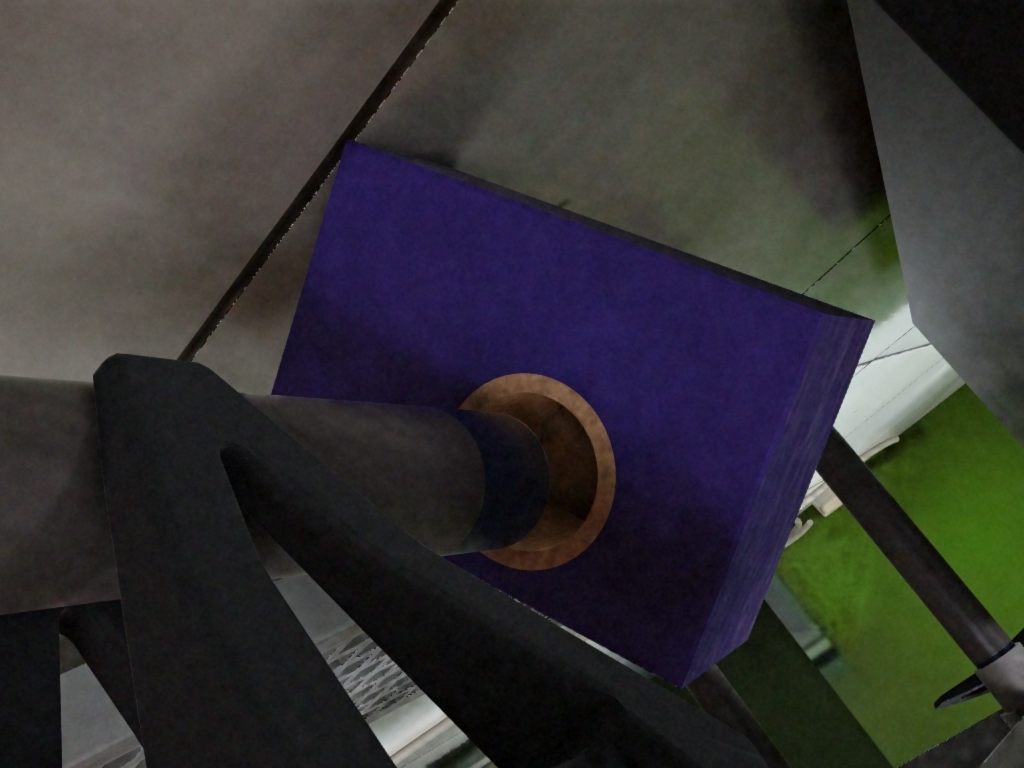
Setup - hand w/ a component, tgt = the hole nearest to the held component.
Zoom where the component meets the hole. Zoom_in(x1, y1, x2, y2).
zoom_in(340, 320, 690, 670)
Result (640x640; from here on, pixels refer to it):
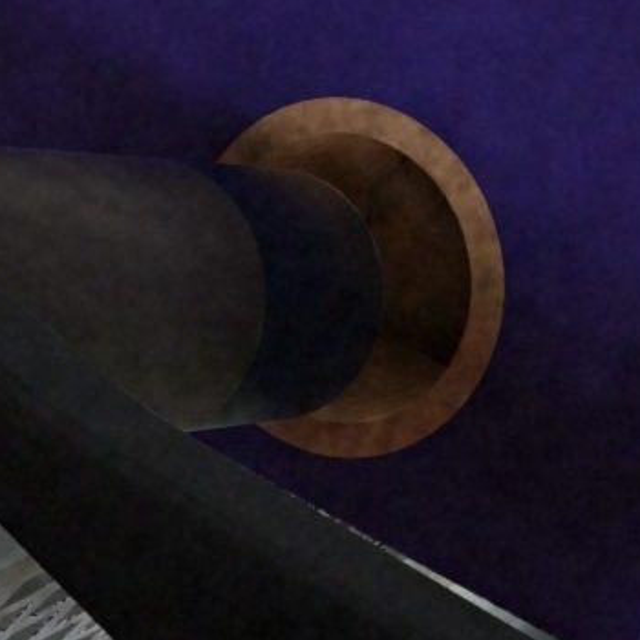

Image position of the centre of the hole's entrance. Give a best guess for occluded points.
(337,277)

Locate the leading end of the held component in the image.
(276,293)

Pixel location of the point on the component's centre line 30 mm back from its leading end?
(93,298)

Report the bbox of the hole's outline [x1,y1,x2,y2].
[212, 131, 471, 422]

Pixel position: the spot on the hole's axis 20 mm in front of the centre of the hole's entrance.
(235,297)

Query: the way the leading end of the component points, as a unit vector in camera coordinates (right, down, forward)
[0.49, 0.06, 0.87]

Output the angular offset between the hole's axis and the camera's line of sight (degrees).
28 degrees

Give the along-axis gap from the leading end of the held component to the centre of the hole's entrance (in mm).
7 mm

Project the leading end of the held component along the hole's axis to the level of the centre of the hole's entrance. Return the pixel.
(311,286)

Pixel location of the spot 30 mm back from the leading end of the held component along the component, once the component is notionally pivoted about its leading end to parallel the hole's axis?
(101,327)

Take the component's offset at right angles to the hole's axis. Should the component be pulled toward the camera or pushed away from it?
pulled

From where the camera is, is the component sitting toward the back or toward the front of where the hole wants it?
back

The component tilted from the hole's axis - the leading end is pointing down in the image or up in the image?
down

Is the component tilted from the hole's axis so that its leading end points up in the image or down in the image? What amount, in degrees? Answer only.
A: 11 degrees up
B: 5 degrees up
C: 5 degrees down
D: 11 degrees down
C

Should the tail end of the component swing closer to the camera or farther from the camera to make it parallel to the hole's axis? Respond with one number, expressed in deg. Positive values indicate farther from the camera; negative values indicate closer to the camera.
0
